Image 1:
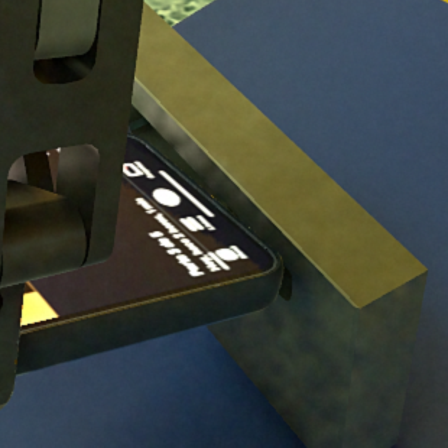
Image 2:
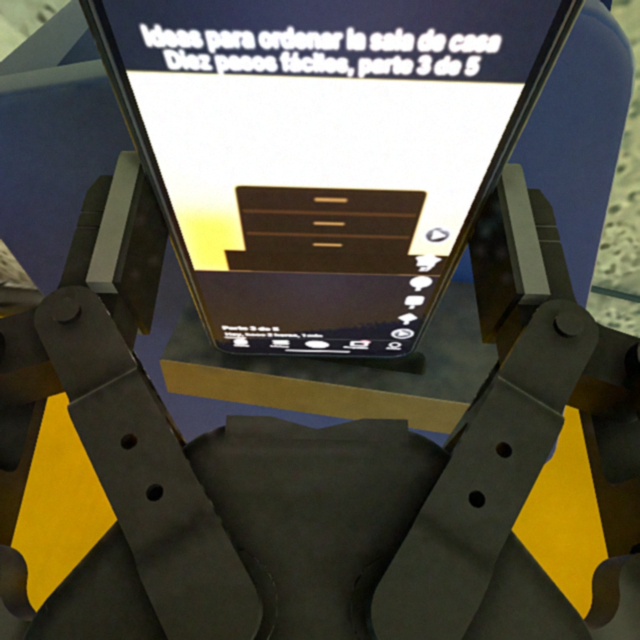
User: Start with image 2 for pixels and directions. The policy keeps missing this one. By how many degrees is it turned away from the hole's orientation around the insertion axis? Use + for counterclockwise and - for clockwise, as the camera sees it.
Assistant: 8°

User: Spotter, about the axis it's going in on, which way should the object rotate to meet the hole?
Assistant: Clockwise

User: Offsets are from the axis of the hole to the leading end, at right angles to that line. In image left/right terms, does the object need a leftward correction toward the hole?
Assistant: No

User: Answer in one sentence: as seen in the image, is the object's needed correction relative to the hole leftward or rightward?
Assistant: Its needed correction is rightward.

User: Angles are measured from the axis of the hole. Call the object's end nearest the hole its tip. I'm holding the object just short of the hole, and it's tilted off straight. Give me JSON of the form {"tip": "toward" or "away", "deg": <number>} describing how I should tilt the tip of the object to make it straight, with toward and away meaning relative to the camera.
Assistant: {"tip": "toward", "deg": 17}
